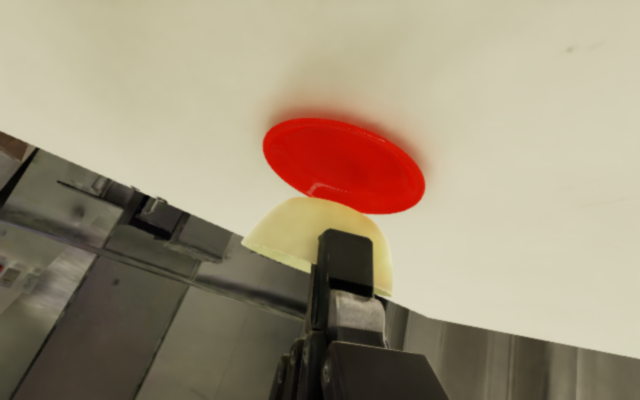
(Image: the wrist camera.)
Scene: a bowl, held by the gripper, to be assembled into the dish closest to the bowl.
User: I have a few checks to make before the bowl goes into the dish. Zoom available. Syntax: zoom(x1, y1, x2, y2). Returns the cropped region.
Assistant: zoom(160, 20, 480, 340)
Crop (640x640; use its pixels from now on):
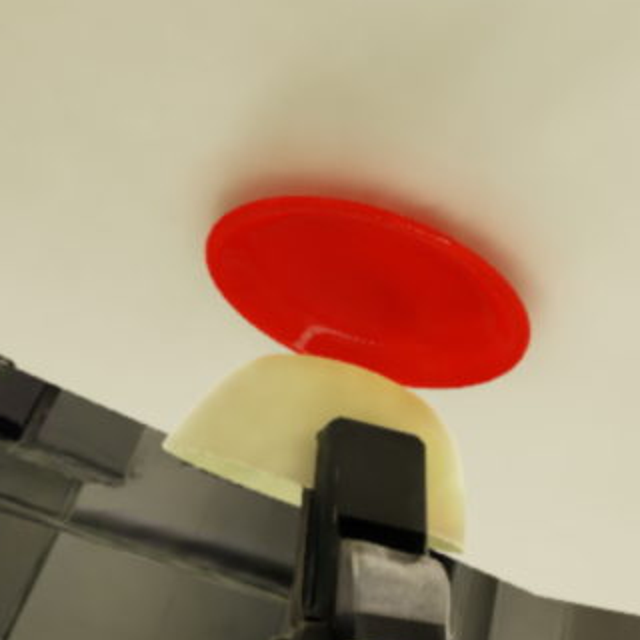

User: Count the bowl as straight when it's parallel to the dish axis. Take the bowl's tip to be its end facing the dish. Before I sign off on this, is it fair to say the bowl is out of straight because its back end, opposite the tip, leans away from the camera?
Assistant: Yes

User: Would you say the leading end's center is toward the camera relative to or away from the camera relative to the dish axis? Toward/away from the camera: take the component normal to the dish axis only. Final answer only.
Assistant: Toward

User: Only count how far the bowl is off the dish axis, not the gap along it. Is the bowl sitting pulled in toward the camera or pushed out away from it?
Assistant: Pulled in toward the camera, 3.8 mm.

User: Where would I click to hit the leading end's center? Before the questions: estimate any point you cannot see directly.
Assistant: (352, 380)

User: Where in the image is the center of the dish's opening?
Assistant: (357, 310)

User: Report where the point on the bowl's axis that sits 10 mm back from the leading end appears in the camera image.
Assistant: (341, 414)

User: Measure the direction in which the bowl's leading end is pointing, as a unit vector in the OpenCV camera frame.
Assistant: [0.32, -0.90, 0.28]

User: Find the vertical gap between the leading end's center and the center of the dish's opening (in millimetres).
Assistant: 22.8

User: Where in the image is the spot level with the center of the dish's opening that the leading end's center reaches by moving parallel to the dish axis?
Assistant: (375, 310)
